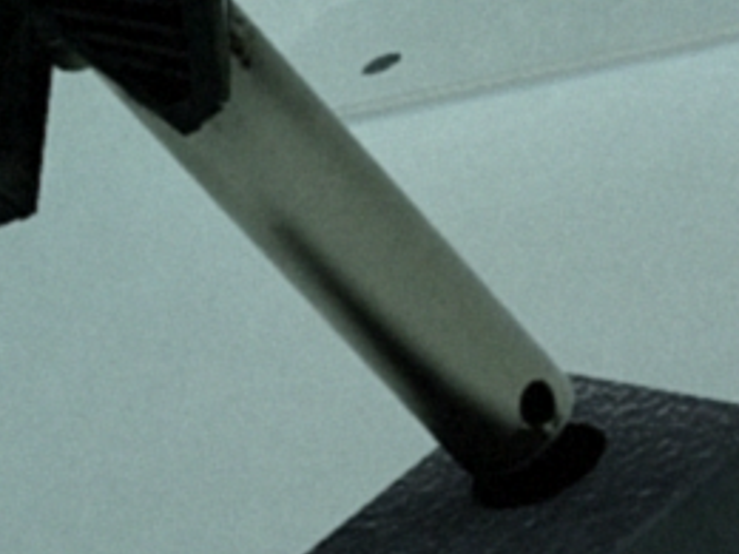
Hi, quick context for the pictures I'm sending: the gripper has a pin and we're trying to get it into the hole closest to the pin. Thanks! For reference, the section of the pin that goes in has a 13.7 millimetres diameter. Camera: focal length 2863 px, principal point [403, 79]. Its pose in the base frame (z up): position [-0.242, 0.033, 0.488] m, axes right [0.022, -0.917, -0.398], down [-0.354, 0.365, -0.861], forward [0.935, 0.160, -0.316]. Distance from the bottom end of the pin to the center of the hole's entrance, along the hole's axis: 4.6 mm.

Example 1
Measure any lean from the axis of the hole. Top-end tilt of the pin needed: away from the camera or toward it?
The top end needs tilting 7.0° away from the camera.

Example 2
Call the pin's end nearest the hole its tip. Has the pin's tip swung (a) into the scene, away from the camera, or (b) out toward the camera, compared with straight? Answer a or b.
a

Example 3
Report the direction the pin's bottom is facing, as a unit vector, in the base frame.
[0.16, -0.23, -0.96]

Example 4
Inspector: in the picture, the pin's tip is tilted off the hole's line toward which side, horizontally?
Right

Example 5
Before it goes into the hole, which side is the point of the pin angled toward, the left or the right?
It's angled toward the right.

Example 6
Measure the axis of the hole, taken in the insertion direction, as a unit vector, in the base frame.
[0.00, 0.00, -1.00]
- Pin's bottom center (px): [520, 428]
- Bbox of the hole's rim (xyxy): [471, 423, 606, 509]
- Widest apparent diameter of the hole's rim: 146 px
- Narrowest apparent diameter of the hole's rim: 66 px
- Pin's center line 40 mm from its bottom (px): [270, 152]
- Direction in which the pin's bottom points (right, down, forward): [0.59, 0.69, 0.42]
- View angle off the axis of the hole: 63.5°
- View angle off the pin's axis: 58.5°
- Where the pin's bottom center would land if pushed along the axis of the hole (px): [538, 466]
